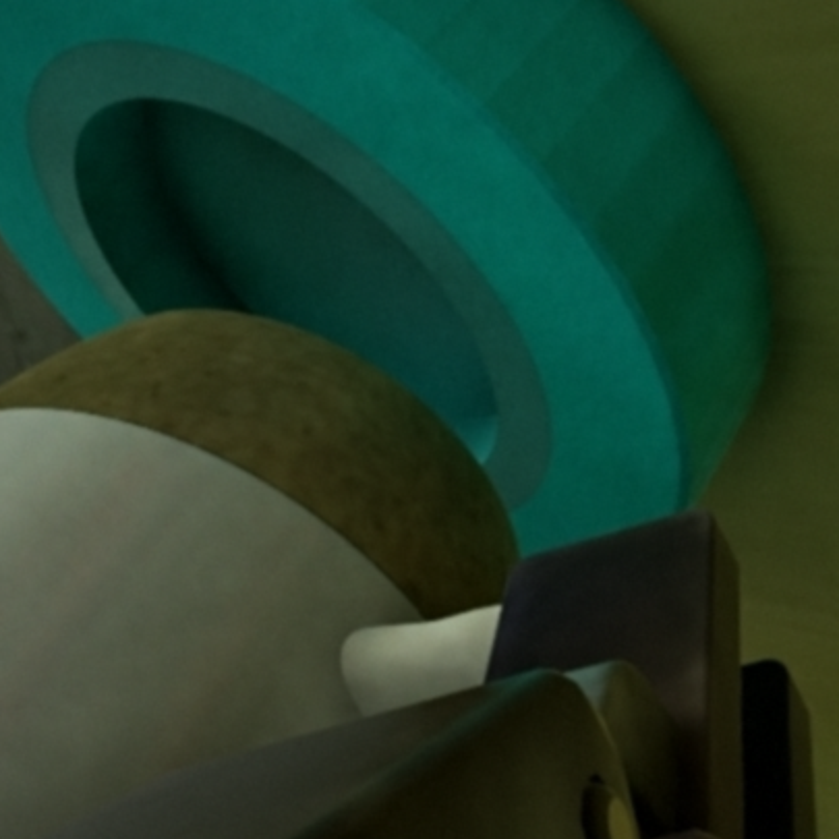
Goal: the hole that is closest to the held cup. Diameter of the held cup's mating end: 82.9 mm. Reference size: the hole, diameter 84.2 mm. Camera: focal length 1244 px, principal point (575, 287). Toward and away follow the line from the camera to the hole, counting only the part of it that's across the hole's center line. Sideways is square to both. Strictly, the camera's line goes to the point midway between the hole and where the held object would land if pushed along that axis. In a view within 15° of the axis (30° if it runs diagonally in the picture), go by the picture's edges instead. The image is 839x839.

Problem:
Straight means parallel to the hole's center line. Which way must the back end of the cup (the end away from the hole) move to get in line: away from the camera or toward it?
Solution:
Away from the camera
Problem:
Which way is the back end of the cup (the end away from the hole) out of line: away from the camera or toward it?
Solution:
Toward it
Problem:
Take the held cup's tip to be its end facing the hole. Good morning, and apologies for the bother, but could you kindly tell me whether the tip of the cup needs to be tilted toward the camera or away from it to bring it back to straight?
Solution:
Toward
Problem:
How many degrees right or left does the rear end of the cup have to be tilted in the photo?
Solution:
2° left.
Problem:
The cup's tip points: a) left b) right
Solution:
a
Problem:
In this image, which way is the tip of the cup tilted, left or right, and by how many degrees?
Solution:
Left, 2 degrees
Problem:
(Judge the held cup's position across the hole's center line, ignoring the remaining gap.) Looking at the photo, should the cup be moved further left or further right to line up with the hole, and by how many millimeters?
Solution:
Further left, 22.0 mm
